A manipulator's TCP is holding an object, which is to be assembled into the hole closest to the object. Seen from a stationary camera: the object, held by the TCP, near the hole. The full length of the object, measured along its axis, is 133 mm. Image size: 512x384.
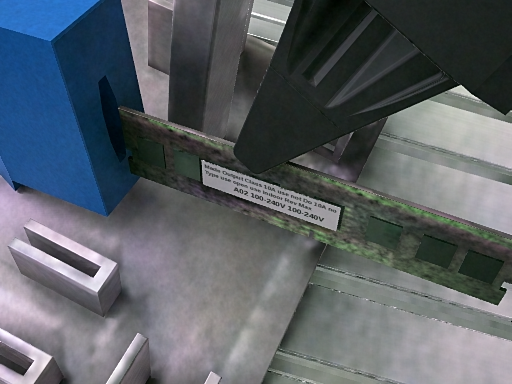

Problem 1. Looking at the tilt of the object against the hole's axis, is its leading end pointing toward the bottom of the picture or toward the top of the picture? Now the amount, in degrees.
up, 1°
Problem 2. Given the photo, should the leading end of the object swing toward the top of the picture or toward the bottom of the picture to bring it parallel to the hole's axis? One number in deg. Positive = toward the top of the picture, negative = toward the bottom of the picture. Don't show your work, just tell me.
-1
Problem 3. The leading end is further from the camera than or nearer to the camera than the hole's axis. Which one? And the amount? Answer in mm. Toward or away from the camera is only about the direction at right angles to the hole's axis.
further, 6.7 mm
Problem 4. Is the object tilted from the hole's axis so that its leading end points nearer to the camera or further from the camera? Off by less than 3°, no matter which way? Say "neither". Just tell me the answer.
nearer
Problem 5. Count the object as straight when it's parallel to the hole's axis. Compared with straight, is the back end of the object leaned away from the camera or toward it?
Away from the camera
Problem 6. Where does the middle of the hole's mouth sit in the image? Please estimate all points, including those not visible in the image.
(113, 121)
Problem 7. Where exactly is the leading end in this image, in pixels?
(125, 141)
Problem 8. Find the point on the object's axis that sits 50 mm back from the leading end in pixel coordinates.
(257, 186)
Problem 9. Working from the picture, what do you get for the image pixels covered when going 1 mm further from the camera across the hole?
1.6
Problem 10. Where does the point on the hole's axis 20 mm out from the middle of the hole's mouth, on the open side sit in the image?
(163, 137)
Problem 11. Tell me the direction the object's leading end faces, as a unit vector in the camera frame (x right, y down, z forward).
[-0.92, -0.32, 0.24]
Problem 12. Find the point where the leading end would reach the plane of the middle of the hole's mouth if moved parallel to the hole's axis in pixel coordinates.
(119, 138)
